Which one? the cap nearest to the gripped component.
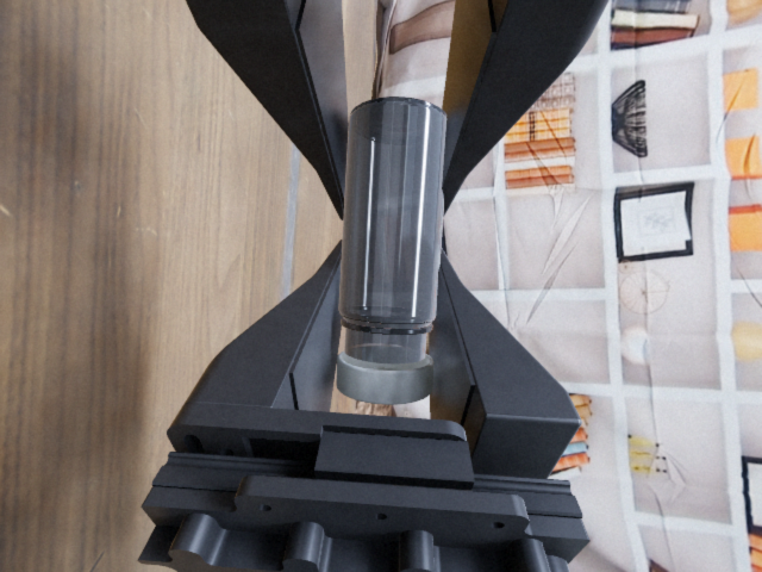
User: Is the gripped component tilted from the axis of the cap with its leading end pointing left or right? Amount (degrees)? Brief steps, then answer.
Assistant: Leading end at (384,352)
50 mm back along its center line: (393,218)
If it were straight, that would be at (390,217)
The difference has a component of 2.7 px right
At about 2.72 px/mm, that's 2.7 / 2.72 = 1.0 mm
Its rear end leans asin(1.0 / 50) = 1° that way, so its leading end points left
So: Left, 1°

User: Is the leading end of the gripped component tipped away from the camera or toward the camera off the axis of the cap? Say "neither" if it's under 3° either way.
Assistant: neither

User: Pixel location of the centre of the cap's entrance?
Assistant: (385,356)

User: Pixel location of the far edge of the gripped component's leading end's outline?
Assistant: (385,343)

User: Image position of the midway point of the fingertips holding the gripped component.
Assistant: (392,255)

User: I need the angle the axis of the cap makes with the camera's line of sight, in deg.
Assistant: 75°

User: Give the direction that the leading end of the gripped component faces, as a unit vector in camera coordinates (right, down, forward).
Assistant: [-0.06, 1.00, 0.05]

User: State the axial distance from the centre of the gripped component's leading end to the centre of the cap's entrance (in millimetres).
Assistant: 1.1 mm

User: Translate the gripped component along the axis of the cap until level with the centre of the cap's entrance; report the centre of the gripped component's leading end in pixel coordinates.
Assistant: (384,355)
